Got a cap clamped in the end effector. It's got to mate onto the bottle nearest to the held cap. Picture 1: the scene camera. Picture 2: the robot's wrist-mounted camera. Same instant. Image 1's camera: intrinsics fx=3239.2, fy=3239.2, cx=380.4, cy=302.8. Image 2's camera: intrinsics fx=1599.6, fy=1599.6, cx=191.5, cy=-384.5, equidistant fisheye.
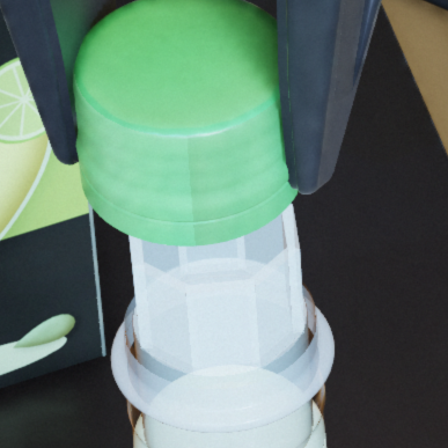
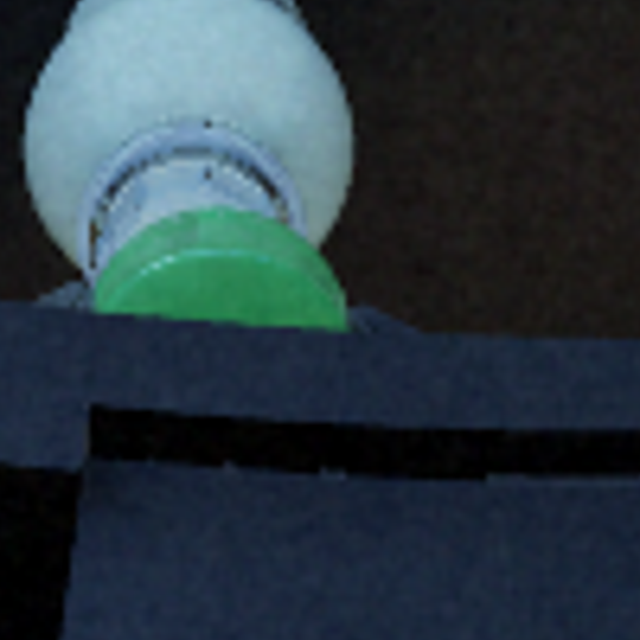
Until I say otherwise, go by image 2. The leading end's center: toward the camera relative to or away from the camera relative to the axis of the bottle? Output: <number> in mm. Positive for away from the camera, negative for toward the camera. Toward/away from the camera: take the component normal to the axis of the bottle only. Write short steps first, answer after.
Image 2: leading end at [217, 329], bottle at [193, 280]
Image 1: leading end at [193, 169], bottle at [212, 234]
Let g be the gap along the axis, d the offset away from image 2's camera, and s the offset to the right in image 2
s ≈ 2.1 mm
In image 2 it looks 5.1 mm out along the axis: 0.28 g + 0.96 d - 0.02 s = 5.1
In image 1 it looks 7.7 mm out along the axis: 0.75 g + 0.65 d + 0.09 s = 7.7
Solving: g = 7.2 mm, d = 3.3 mm
=> 3.3
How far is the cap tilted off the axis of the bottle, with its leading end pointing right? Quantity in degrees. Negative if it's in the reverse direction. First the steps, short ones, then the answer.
Leading end at [217, 329]
10 mm back along its center line: [218, 357]
If it were straight, that would be at [219, 361]
The difference has a component of 1.6 px left
At about 10.78 px/mm, that's 1.6 / 10.78 = 0.1 mm
Its tail end leans asin(0.1 / 10) = 1° that way, so its leading end points right
=> 1
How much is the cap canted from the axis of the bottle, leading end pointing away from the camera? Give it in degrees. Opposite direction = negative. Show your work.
Leading end at [217, 329]
10 mm back along its center line: [218, 357]
If it were straight, that would be at [219, 361]
The difference has a component of 4.7 px toward the camera
At about 9.81 px/mm, that's 4.7 / 9.81 = 0.5 mm
Its tail end leans asin(0.5 / 10) = 3° that way, so its leading end points away from the camera
=> 3
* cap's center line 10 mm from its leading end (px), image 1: [187, 103]
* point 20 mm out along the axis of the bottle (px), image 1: [201, 98]
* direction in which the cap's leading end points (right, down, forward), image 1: [0.02, 0.70, 0.71]
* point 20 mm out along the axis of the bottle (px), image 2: [195, 340]
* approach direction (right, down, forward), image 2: [-0.01, 0.13, 0.99]
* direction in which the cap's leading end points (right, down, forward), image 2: [0.01, 0.18, 0.98]
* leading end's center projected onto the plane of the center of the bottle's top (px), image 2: [215, 308]
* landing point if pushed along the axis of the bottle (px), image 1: [197, 215]
